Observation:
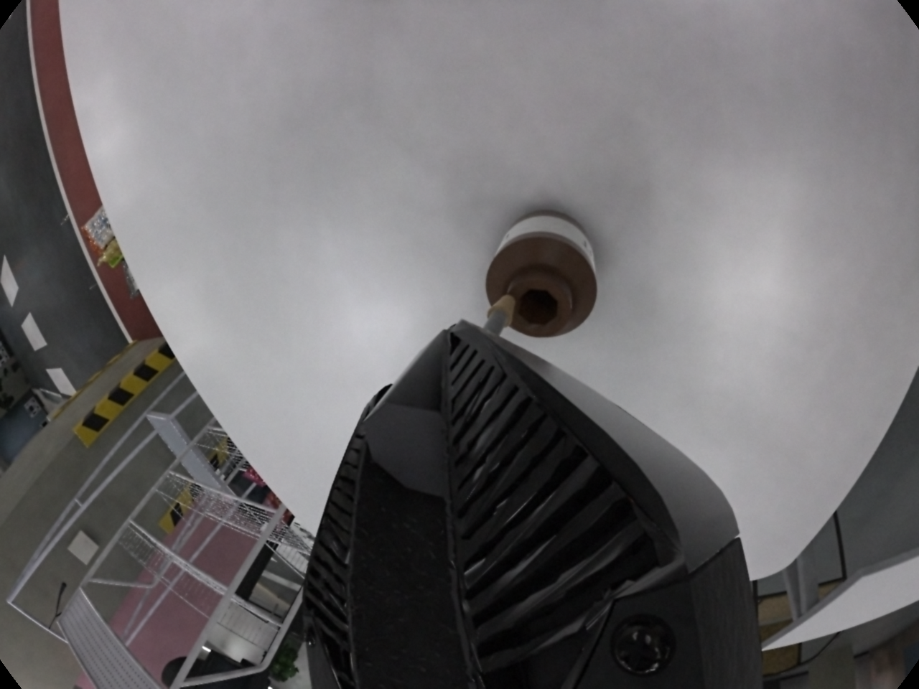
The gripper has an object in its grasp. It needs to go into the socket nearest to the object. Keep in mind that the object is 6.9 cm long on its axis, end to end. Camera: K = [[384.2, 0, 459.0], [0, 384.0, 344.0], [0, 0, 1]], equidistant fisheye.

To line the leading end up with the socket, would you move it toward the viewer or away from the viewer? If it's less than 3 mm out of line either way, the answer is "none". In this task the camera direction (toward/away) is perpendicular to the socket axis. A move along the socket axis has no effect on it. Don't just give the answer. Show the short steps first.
Leading end at (509, 299), socket at (537, 309)
Gap along the axis ≈ 1.5 mm
Pushed straight in, it lands at (509, 297)
Its miss has a component of 4.9 px toward the viewer
Scale that way ≈ 2.7 px/mm
Offset = 4.9 / 2.7 = 1.8 mm
Answer: none
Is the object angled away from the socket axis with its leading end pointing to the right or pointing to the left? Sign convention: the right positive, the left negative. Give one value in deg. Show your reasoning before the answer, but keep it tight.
Leading end at (509, 299)
50 mm back along its center line: (457, 391)
If it were straight, that would be at (472, 409)
The difference has a component of 18.4 px to the left
At about 4.69 px/mm, that's 18.4 / 4.69 = 3.9 mm
Its tail end leans asin(3.9 / 50) = 4° that way, so its leading end points to the right
Answer: 4
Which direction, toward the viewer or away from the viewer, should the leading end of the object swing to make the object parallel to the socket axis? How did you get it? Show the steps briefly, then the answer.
Leading end at (509, 299)
50 mm back along its center line: (457, 391)
If it were straight, that would be at (472, 409)
The difference has a component of 12.3 px toward the viewer
At about 3.29 px/mm, that's 12.3 / 3.29 = 3.7 mm
Its tail end leans asin(3.7 / 50) = 4° that way, so its leading end points away from the viewer
Answer: toward
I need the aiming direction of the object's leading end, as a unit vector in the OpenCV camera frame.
[0.33, -0.48, 0.81]
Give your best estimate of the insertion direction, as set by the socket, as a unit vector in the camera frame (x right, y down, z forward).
[0.26, -0.56, 0.78]
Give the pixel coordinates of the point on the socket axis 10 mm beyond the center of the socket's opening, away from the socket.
(534, 325)
